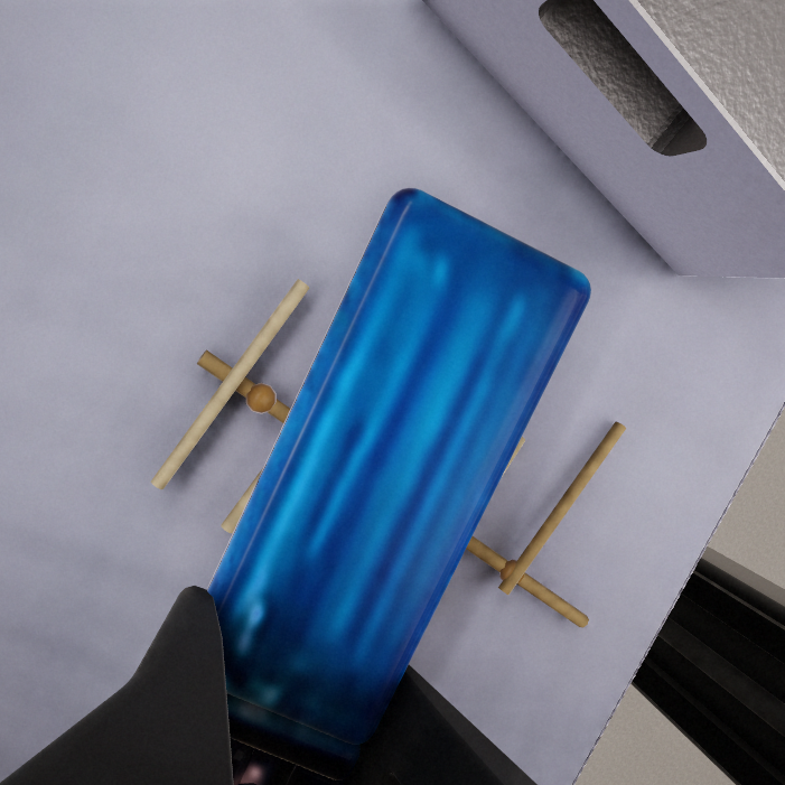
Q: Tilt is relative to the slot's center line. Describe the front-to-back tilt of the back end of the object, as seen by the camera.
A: Leaning away from the camera
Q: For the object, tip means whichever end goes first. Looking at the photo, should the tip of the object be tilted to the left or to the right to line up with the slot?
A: To the right.
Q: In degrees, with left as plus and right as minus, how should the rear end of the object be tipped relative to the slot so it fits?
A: +14°
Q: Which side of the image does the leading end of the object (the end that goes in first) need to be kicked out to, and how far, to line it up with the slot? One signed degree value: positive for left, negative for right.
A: -14°
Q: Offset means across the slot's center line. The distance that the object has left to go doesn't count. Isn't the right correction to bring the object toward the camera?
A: No
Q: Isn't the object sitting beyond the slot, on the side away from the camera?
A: No
